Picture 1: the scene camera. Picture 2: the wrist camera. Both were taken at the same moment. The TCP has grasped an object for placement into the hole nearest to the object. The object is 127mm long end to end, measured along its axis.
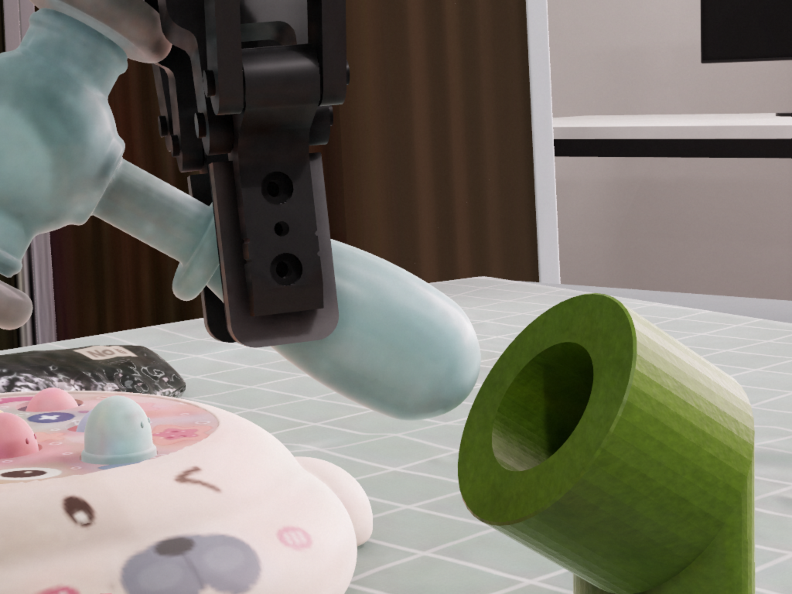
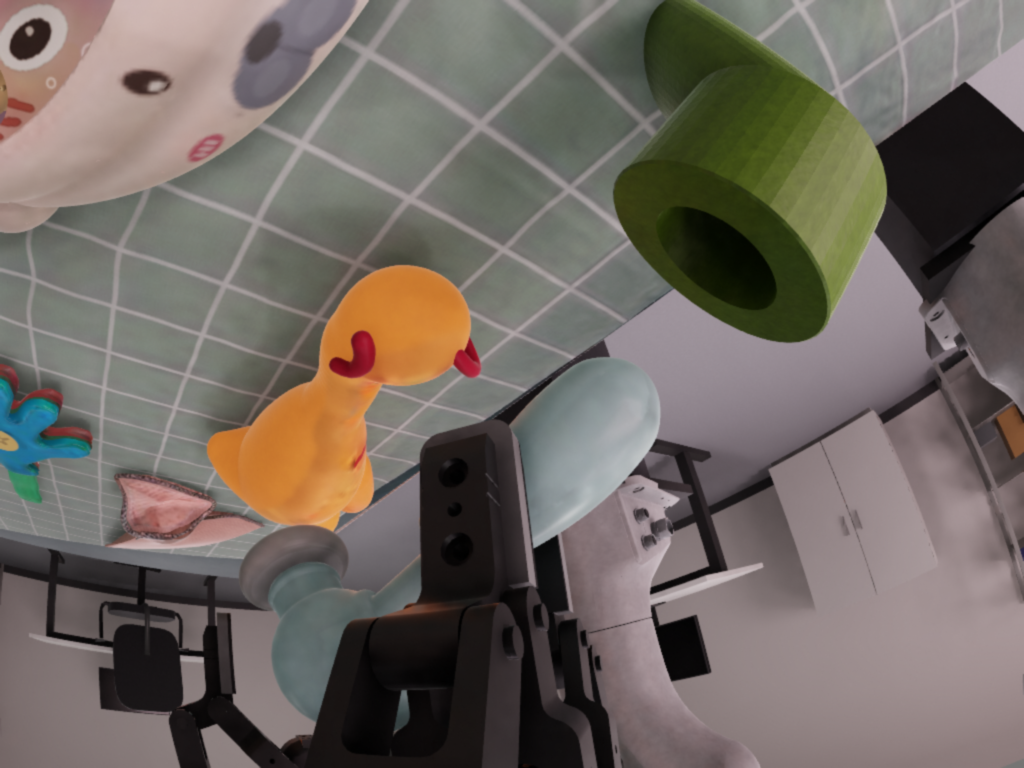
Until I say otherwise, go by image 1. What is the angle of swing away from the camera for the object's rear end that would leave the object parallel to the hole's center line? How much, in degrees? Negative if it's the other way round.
-12
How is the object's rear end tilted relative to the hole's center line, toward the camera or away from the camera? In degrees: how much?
away, 12 degrees
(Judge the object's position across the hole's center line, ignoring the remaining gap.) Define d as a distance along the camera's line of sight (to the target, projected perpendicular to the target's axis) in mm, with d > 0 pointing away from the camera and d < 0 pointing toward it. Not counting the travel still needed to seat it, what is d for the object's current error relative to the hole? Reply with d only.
-20
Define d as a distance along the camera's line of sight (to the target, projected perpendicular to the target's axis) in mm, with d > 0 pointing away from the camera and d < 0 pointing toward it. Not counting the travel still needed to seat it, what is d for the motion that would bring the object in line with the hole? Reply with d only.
20
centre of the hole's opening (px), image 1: (541, 405)
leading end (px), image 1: (471, 386)
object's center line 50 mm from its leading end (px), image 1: (272, 278)
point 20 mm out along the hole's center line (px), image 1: (478, 366)
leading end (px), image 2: (642, 375)
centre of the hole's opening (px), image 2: (715, 261)
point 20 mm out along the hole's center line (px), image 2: (670, 323)
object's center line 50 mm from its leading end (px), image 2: (505, 510)
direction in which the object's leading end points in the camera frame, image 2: [0.72, -0.66, 0.19]
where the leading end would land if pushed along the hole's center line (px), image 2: (702, 293)
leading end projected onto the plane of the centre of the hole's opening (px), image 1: (569, 445)
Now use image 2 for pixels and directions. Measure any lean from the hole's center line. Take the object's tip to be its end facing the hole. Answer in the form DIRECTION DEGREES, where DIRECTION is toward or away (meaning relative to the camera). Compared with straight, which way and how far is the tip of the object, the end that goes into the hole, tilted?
away 11
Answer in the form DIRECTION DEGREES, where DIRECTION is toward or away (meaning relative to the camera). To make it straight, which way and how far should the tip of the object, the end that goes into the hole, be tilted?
toward 11
